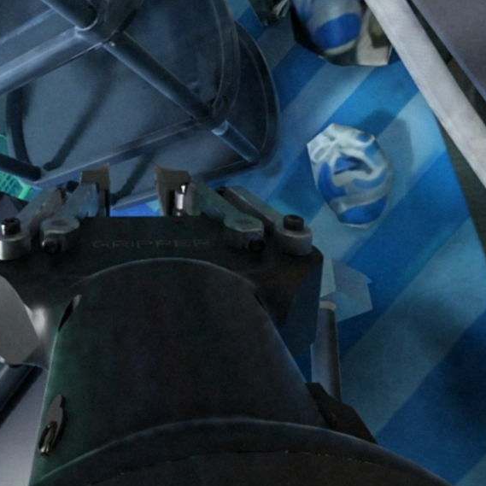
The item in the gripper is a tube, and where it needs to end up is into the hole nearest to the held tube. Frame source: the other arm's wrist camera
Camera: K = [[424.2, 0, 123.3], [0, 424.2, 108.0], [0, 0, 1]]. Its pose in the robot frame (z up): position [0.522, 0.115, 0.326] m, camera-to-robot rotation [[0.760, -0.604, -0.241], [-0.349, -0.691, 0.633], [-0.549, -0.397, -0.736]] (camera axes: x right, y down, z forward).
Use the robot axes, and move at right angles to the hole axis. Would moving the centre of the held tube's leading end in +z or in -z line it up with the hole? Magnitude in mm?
Hard to tell from this view: somewhere between 2.0 mm -z and 8.0 mm +z. A closer look or another angle would help.

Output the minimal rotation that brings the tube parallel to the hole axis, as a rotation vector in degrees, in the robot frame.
[4, 0, 3]

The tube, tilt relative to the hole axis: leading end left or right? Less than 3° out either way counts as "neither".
Right

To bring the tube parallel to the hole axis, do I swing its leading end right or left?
Left

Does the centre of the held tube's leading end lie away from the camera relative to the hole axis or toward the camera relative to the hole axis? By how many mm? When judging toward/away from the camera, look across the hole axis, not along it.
Unclear from this view: probably between 6.0 mm toward and 4.0 mm away. I'd look again from closer, or from another side.

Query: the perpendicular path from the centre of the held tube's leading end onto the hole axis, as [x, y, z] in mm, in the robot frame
[0.7, -0.3, 0.0]

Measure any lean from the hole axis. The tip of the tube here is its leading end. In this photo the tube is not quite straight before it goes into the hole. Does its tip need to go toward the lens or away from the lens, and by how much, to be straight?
Toward the lens, 3°

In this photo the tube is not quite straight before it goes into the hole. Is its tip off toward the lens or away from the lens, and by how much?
Away from the lens, 3°

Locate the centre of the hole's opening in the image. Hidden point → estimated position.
(322, 307)

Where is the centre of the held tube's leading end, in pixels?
(322, 314)

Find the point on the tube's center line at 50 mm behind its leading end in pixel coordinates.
(324, 357)

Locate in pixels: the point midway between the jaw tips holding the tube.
(336, 442)

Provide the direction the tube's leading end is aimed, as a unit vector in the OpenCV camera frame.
[0.30, -0.60, 0.75]

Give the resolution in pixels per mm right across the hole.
0.9

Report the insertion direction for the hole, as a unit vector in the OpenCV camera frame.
[0.22, -0.63, 0.74]

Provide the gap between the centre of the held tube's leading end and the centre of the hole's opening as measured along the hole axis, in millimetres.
8.2 mm

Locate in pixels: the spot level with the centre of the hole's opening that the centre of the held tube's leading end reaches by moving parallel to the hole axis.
(321, 307)

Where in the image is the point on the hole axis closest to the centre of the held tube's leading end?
(323, 314)
